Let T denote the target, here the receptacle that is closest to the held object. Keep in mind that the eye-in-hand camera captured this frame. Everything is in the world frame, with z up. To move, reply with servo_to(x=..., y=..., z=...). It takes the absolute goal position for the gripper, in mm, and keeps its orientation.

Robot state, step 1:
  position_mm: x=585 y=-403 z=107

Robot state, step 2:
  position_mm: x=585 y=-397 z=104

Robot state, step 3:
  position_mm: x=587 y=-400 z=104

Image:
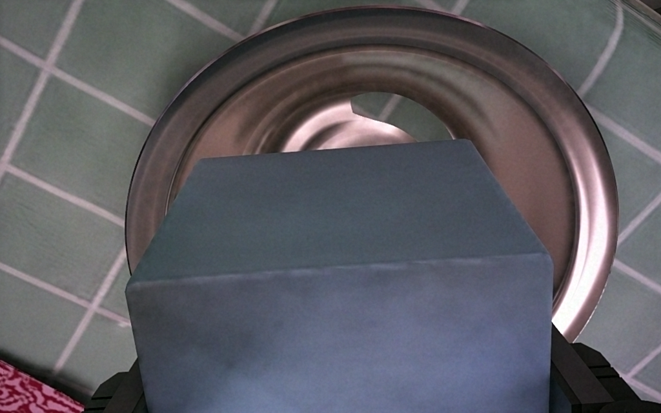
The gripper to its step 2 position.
servo_to(x=585, y=-397, z=104)
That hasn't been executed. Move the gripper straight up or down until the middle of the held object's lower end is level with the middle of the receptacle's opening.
servo_to(x=587, y=-400, z=93)
